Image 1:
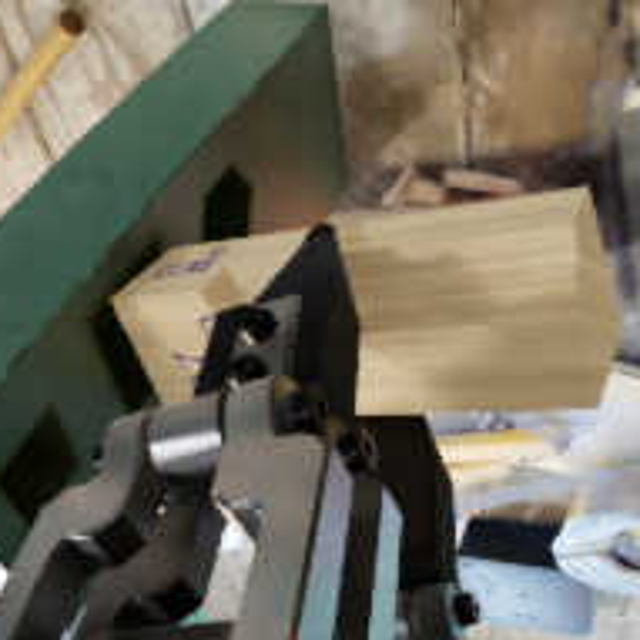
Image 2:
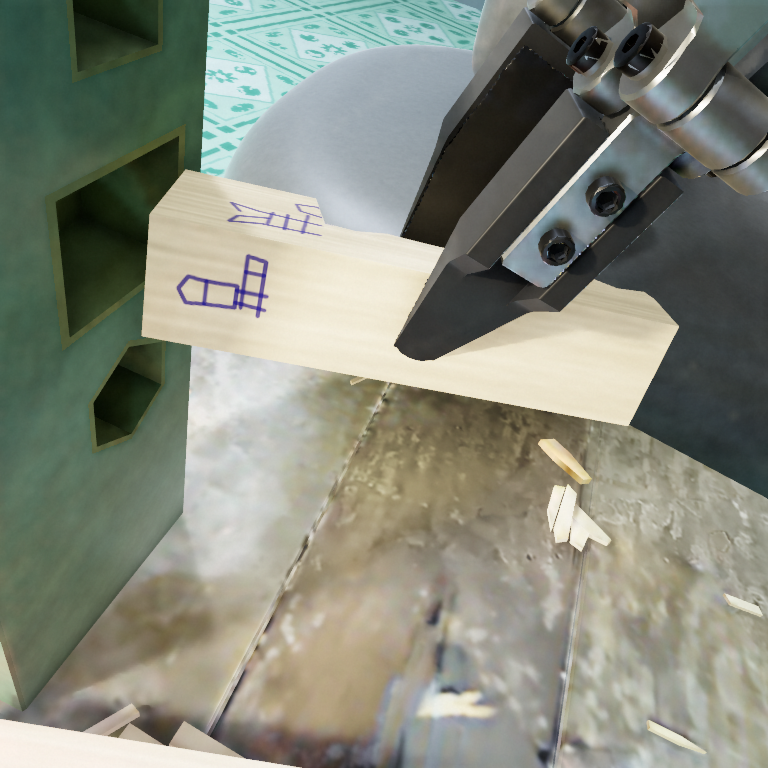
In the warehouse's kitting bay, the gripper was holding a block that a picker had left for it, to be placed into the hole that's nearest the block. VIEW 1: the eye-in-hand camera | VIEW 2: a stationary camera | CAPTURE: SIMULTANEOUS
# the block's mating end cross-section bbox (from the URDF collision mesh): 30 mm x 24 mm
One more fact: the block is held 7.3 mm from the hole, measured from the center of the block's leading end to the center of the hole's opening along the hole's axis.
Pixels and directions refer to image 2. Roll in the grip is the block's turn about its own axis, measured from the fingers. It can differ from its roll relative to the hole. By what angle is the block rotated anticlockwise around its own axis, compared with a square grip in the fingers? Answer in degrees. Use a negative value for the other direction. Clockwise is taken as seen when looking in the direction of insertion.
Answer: -11
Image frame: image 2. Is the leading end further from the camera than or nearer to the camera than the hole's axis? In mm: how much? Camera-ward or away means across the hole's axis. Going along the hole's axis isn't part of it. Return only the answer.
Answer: Further, 2.5 mm
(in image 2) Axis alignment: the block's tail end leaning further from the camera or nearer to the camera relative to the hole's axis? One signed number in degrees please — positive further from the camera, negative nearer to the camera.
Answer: 17
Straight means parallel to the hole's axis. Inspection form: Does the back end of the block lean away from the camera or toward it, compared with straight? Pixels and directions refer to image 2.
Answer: The back end leans 17° away from the camera.
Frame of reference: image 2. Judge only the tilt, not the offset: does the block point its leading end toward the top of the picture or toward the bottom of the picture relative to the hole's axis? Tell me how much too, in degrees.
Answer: Down, 12 degrees
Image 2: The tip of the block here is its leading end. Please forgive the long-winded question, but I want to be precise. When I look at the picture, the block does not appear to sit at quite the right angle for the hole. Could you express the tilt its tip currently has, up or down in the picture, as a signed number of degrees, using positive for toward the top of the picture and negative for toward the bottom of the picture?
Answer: -12°
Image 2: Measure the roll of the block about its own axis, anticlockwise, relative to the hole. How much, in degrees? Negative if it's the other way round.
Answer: -12
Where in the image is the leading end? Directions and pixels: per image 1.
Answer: (168, 327)
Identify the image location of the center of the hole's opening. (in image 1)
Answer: (143, 330)
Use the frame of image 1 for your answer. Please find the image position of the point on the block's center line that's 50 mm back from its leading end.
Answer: (347, 316)
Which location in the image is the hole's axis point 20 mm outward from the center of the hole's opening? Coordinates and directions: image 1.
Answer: (214, 350)
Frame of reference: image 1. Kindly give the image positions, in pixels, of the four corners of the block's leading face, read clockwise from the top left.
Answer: (109, 299), (172, 247), (221, 352), (165, 409)
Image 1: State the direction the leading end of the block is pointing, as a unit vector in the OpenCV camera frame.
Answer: [-0.83, 0.15, 0.54]
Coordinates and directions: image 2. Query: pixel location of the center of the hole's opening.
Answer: (125, 234)
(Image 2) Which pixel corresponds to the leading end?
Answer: (164, 248)
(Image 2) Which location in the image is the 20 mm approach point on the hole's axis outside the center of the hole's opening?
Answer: (215, 272)
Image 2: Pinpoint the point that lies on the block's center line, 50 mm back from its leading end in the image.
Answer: (408, 298)
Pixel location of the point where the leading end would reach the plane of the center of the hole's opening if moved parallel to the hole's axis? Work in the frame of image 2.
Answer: (132, 234)
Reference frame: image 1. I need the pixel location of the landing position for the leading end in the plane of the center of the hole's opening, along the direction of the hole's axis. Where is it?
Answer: (143, 320)
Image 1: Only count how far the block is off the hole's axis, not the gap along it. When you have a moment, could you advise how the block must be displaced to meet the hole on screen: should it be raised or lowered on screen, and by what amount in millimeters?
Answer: Lowered, 2.3 mm
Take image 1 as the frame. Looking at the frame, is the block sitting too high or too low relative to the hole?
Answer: Too high
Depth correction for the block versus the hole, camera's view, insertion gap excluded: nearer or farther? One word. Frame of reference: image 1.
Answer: farther
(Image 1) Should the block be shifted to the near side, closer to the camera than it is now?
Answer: No
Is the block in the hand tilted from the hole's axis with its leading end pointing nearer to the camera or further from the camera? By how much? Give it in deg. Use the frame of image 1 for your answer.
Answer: Further, 17 degrees
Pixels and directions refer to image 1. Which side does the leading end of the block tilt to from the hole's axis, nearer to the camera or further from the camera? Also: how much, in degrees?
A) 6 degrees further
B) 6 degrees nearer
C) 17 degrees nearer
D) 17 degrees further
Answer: D
